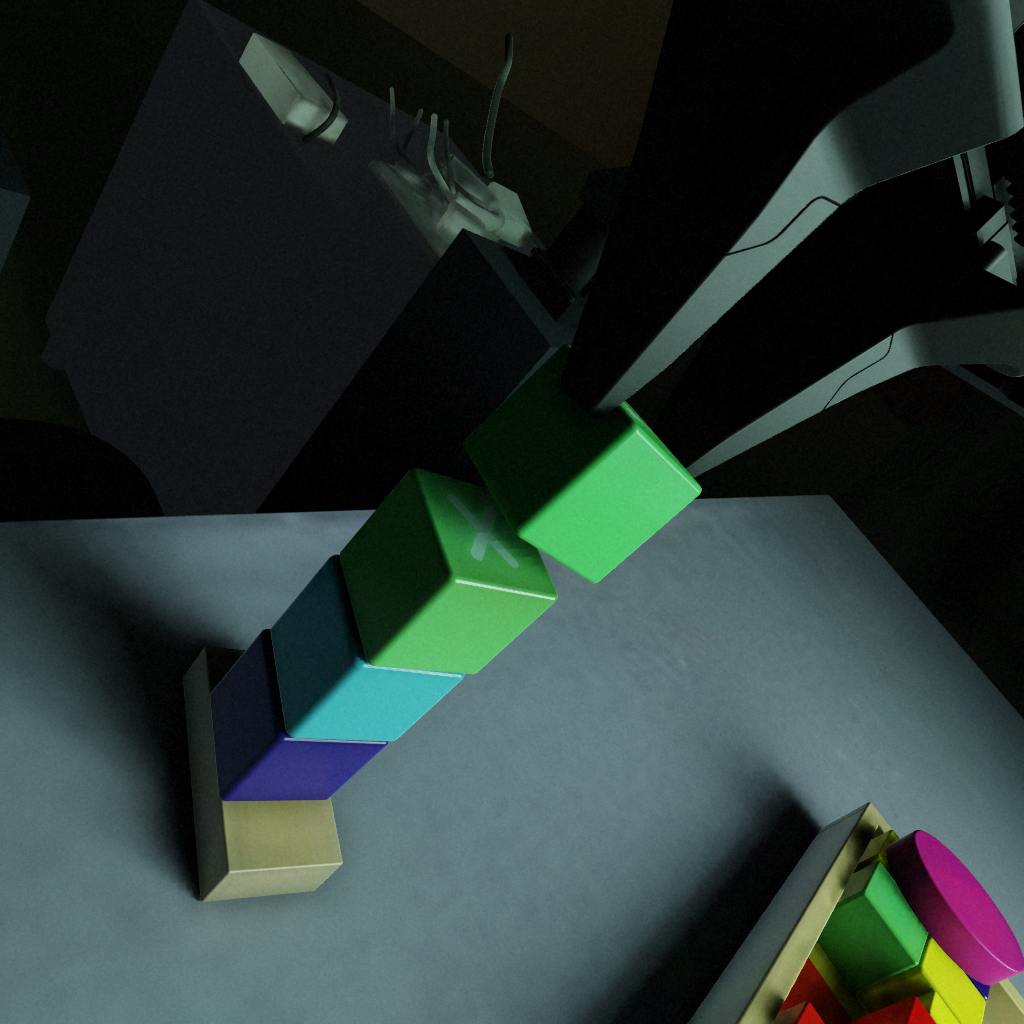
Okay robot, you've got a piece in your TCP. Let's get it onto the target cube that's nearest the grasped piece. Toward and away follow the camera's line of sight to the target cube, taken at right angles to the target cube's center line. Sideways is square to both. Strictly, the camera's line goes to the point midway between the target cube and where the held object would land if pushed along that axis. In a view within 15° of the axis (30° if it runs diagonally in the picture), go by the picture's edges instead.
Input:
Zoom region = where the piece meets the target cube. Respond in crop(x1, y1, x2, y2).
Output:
crop(370, 400, 710, 740)
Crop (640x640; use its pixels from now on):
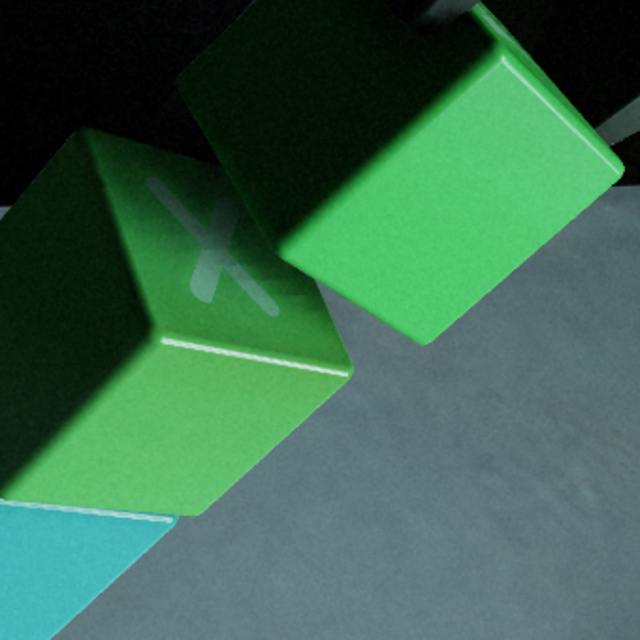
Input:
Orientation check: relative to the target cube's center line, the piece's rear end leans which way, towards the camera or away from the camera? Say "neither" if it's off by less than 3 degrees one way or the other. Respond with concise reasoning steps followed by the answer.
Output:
If it were straight, the piece would be seen about 62° from end-on
It's seen about 78° from end-on
Its rear end leans 78 - 62 = 16° away from the camera, so its bottom points towards the camera
Final answer: Away
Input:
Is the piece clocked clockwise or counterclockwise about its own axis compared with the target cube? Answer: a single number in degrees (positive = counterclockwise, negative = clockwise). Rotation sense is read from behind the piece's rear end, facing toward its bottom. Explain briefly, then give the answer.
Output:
Across its bottom, its midline runs from (246, 133) to (354, 308)
Matched to the target cube, that would run from (242, 131) to (358, 311)
So it's rolled about 3° clockwise
Final answer: -3
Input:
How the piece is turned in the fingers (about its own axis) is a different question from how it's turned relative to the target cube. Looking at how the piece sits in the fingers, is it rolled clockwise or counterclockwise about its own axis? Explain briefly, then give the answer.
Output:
Across its bottom, its midline runs from (246, 133) to (354, 308)
Square in the fingers, that would run from (242, 131) to (358, 311)
So it's rolled about 3° clockwise
Final answer: Clockwise
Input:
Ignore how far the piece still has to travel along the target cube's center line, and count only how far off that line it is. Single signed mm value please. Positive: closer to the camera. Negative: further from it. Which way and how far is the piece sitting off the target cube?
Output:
-6.0
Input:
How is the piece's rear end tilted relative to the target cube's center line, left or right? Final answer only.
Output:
Right
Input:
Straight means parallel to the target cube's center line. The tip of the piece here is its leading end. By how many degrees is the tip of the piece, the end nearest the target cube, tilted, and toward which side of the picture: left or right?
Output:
3° to the left
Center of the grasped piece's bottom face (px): (297, 216)
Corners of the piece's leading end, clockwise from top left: (166, 77), (317, 184), (426, 353), (272, 257)
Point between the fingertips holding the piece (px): (467, 76)
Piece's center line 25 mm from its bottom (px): (469, 58)
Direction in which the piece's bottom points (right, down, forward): [-0.72, 0.66, 0.23]
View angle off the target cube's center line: 60 degrees
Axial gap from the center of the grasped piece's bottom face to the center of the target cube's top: 6.0 mm
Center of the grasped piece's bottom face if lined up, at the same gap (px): (255, 212)
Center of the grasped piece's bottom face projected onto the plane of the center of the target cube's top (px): (263, 250)
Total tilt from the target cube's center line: 15 degrees
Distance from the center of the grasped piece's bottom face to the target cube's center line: 7.0 mm
